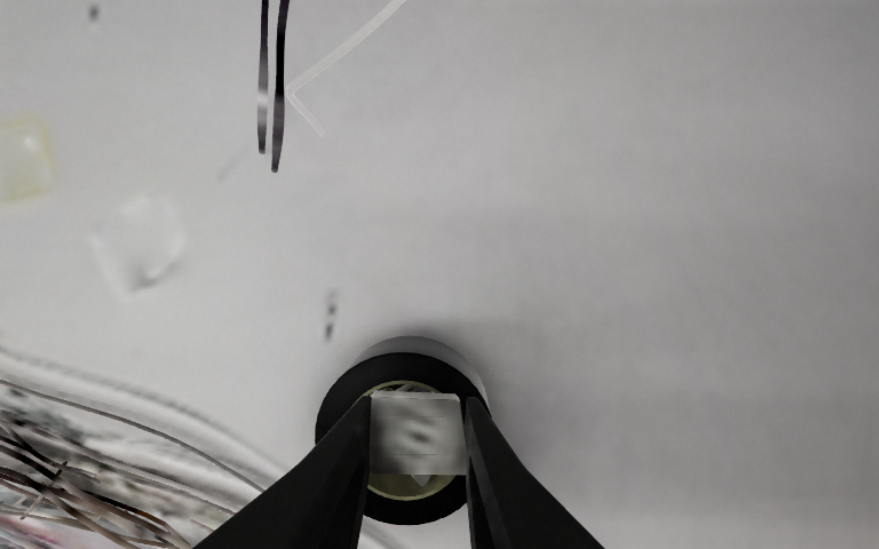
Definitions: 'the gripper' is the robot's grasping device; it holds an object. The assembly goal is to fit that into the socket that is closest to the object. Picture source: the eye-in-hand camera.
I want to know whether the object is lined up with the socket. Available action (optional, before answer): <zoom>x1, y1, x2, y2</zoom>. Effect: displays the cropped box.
<zoom>290, 290, 540, 540</zoom>
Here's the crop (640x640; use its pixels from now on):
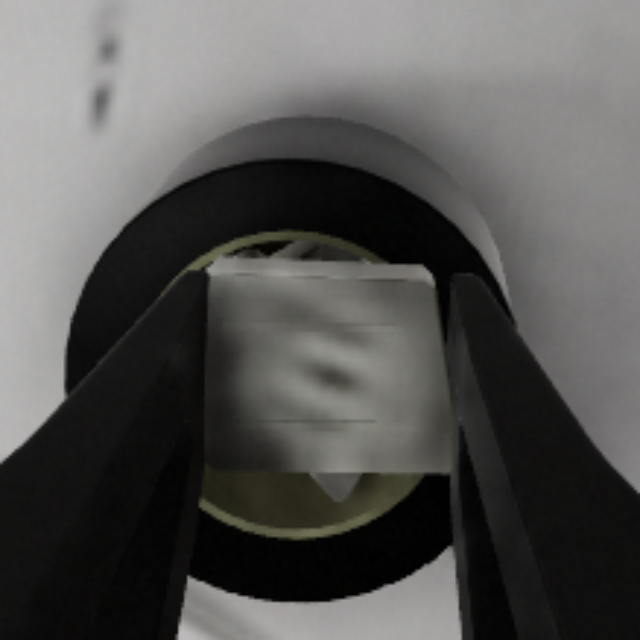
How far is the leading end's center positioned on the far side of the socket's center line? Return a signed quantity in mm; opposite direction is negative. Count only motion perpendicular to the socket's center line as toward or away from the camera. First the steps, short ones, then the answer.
Leading end at (332, 348), socket at (292, 387)
Gap along the axis ≈ 5.1 mm
Pushed straight in, it lands at (335, 327)
Its miss has a component of 67.3 px to the near side
Scale that way ≈ 7.84 px/mm
Offset = 67.3 / 7.84 = 8.6 mm
Answer: -8.6
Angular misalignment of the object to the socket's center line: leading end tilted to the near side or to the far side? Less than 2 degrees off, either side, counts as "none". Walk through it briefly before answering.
Leading end at (332, 348)
10 mm back along its center line: (328, 377)
If it were straight, that would be at (324, 397)
The difference has a component of 19.1 px to the near side
At about 9.08 px/mm, that's 19.1 / 9.08 = 2.1 mm
Its tail end leans asin(2.1 / 10) = 12° that way, so its leading end points to the far side
Answer: Far side
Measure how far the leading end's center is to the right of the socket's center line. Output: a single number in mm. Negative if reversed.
3.9
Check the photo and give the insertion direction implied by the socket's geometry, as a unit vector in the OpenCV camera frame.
[0.03, -0.08, 1.00]
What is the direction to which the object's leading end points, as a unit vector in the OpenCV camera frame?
[-0.01, 0.13, 0.99]
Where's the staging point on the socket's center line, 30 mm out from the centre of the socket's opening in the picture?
(250, 571)
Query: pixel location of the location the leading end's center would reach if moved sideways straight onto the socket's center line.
(286, 411)
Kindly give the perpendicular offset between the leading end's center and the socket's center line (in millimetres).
9.4 mm
